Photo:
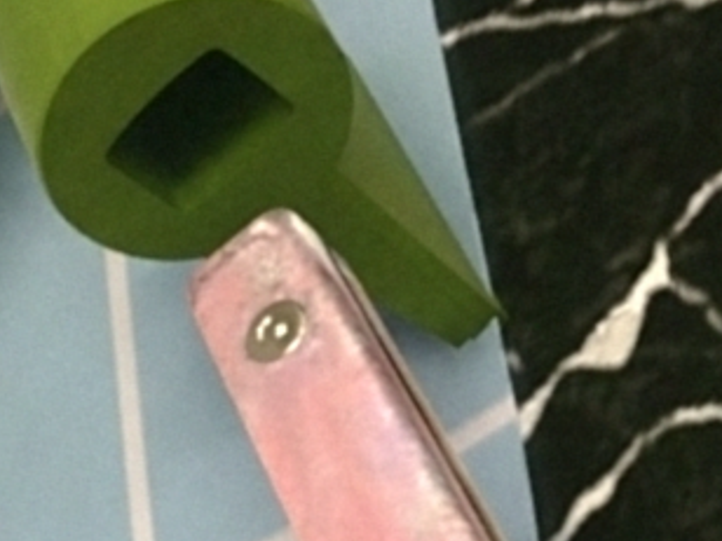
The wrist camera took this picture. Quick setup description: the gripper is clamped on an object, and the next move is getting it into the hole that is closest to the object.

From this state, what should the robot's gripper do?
Turn the object 6° anticlockwise, as seen from its back end. Then guide it straight in.
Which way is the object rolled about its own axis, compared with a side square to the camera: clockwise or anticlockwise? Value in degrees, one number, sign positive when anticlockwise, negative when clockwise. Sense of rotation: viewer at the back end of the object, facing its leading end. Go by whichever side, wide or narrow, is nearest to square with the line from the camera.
16
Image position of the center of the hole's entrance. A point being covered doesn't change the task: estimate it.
(200, 132)
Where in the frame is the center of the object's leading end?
(258, 263)
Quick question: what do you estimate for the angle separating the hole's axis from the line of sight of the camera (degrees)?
39°
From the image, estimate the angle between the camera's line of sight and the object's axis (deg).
42°
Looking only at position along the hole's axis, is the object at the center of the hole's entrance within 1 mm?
no
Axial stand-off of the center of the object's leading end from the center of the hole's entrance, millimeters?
18.2 mm
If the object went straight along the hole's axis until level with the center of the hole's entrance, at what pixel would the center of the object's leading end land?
(192, 133)
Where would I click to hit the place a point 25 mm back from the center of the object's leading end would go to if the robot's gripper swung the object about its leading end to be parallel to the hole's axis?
(362, 468)
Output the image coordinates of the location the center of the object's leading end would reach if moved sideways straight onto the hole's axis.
(266, 262)
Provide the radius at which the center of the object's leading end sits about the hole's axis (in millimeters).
0.7 mm
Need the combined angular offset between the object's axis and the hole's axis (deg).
1°
